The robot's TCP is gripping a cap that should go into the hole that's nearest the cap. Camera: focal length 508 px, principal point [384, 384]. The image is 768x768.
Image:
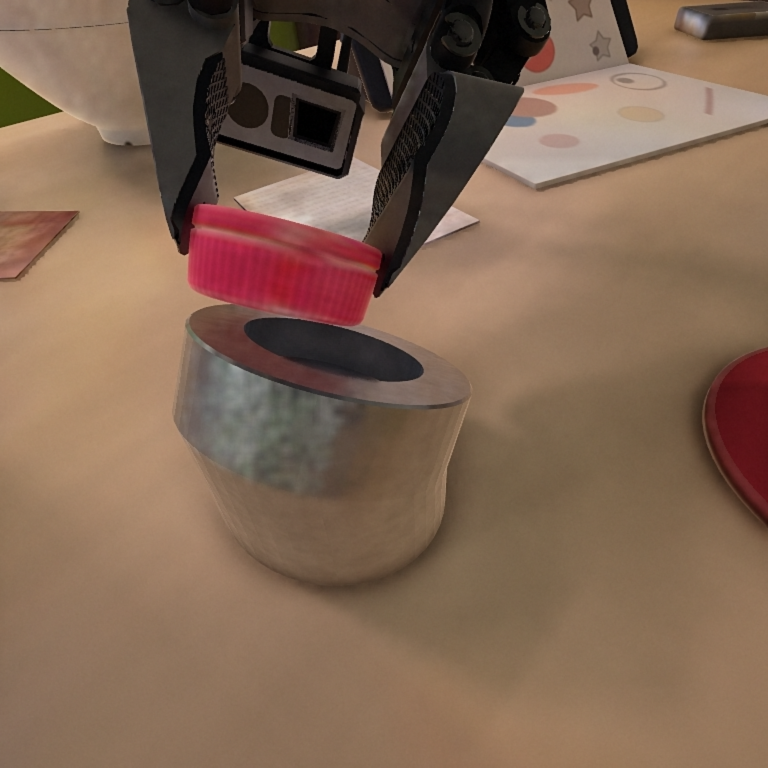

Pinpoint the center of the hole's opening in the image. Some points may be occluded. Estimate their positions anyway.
[336, 346]

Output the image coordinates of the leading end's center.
[277, 308]

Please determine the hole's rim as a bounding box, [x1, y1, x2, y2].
[243, 317, 423, 381]

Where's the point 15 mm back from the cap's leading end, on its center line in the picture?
[290, 242]

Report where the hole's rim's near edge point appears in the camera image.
[336, 374]

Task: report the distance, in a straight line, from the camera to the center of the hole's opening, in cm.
11.8 cm

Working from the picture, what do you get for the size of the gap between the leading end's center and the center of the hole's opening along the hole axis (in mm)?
5 mm

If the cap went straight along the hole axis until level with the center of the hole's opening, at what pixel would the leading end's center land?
[273, 328]

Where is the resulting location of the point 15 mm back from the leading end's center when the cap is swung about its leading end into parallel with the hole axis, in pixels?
[291, 242]

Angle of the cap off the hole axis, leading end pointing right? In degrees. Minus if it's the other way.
1

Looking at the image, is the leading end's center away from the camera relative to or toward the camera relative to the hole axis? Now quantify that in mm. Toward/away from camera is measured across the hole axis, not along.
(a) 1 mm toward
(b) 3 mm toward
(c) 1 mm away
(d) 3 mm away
d

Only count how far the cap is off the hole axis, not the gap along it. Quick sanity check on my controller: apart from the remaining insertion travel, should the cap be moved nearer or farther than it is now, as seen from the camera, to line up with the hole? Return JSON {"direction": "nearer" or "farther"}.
{"direction": "nearer"}

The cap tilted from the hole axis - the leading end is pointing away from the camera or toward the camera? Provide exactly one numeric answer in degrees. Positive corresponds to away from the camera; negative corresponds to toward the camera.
-8

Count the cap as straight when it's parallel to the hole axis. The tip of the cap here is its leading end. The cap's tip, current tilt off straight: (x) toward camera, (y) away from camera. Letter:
x

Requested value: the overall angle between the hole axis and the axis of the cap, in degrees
8°
